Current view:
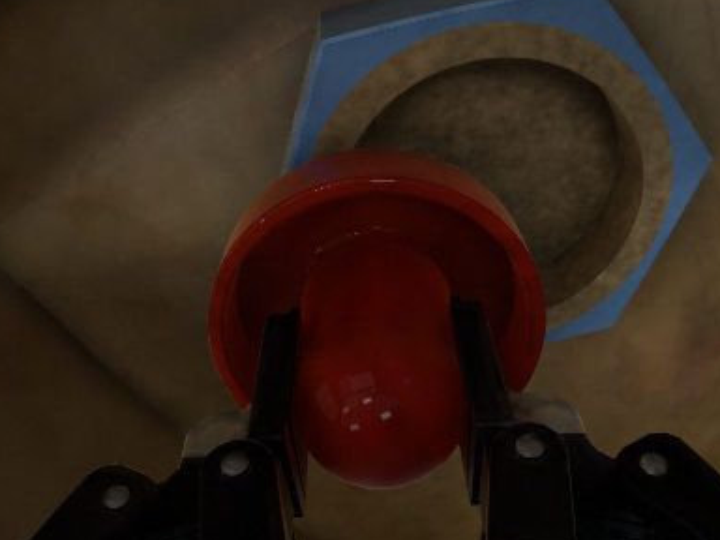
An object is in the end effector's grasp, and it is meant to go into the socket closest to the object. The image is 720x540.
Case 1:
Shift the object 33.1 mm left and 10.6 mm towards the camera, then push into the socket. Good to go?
No. That move goes the wrong way. Swing the object's tail end 10° away from the camera, pivoting on its leading end. Move the object 33.1 mm right and 10.6 mm towards the camera. Then push it straight in.
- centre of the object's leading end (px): (375, 295)
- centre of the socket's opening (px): (497, 207)
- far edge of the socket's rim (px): (514, 320)
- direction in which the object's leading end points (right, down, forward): [-0.02, -0.52, 0.85]
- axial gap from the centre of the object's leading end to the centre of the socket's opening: 8.5 mm
